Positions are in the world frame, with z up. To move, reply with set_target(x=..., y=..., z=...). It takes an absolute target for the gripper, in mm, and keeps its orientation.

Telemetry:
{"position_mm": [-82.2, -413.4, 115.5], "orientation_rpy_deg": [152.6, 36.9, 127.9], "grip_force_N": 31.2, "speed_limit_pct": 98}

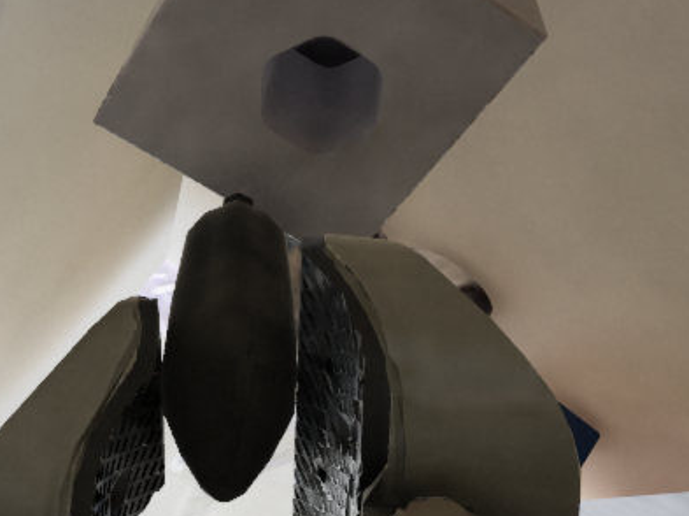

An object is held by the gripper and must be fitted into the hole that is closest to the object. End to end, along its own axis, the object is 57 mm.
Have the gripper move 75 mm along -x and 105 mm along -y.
set_target(x=-157.2, y=-518.4, z=115.5)
